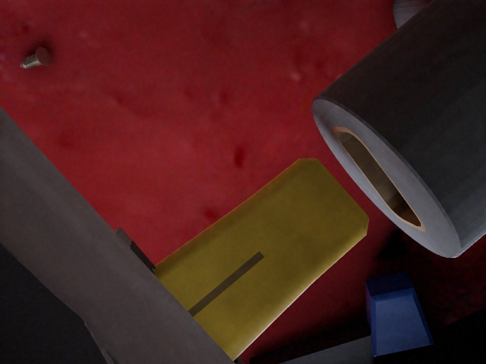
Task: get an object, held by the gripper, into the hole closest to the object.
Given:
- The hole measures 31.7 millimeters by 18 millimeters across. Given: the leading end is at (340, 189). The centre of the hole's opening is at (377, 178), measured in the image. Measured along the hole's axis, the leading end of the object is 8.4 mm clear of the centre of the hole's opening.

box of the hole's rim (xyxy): [336, 131, 420, 226]
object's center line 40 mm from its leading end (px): (228, 282)
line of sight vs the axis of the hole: 77°
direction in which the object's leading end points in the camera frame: [0.77, -0.64, 0.02]

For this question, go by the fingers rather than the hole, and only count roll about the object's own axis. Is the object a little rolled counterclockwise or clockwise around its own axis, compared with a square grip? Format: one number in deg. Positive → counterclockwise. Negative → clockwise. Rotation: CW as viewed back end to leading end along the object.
21

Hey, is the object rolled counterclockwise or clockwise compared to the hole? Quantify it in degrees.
counterclockwise, 22°

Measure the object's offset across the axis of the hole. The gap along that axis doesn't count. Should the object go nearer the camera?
Yes

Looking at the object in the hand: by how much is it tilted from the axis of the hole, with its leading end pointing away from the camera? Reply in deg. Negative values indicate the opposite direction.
0

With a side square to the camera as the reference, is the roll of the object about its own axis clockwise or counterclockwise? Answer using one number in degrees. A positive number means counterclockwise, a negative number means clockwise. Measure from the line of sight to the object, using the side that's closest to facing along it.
2
